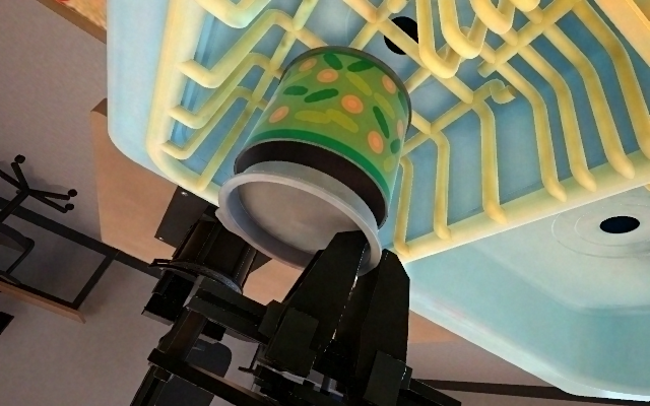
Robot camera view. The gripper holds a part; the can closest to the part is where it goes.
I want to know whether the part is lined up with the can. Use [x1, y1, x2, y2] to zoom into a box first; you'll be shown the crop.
[150, 30, 440, 320]
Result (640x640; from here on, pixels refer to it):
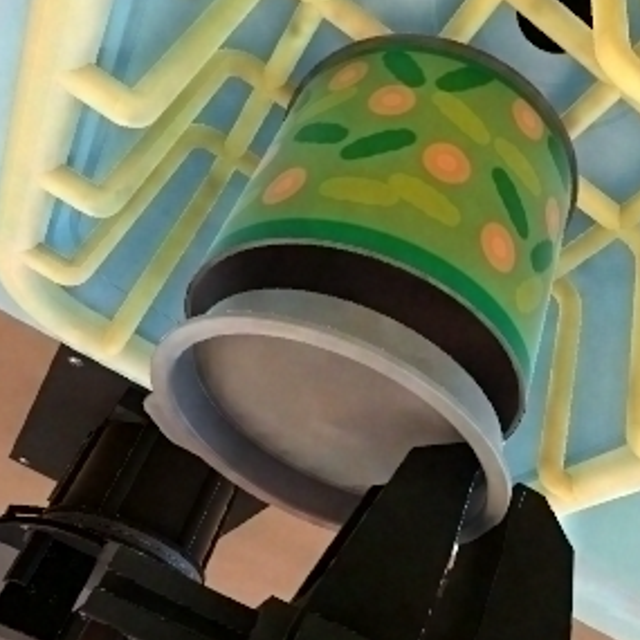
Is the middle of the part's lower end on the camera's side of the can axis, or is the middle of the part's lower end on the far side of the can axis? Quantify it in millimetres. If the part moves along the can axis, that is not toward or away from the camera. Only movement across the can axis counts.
far side, 4 mm
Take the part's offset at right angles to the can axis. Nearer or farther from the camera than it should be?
farther
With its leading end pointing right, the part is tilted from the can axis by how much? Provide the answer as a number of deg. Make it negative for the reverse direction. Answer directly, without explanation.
3
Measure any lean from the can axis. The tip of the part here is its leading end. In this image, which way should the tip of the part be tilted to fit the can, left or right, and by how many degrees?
Left, 3 degrees
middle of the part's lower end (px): (344, 405)
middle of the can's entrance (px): (350, 369)
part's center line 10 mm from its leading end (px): (323, 450)
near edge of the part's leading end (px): (381, 311)
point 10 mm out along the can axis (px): (333, 414)
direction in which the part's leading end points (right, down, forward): [0.33, -0.76, 0.56]
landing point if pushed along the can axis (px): (352, 382)
